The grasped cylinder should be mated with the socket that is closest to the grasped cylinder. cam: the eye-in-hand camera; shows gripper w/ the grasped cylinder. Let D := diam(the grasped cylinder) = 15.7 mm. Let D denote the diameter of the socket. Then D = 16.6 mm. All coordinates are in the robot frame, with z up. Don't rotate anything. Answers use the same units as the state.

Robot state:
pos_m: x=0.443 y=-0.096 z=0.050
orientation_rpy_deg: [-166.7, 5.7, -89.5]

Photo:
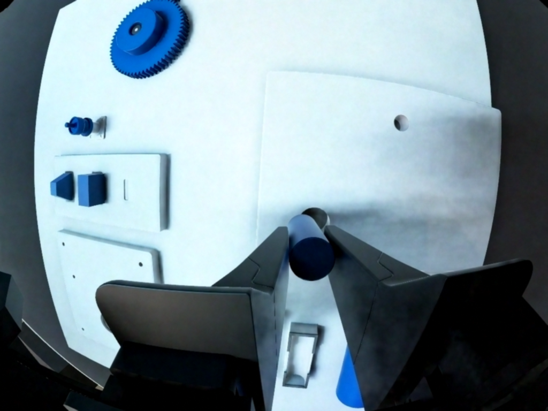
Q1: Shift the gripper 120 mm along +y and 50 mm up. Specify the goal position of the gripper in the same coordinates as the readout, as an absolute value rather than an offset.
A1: x=0.443 y=0.024 z=0.100
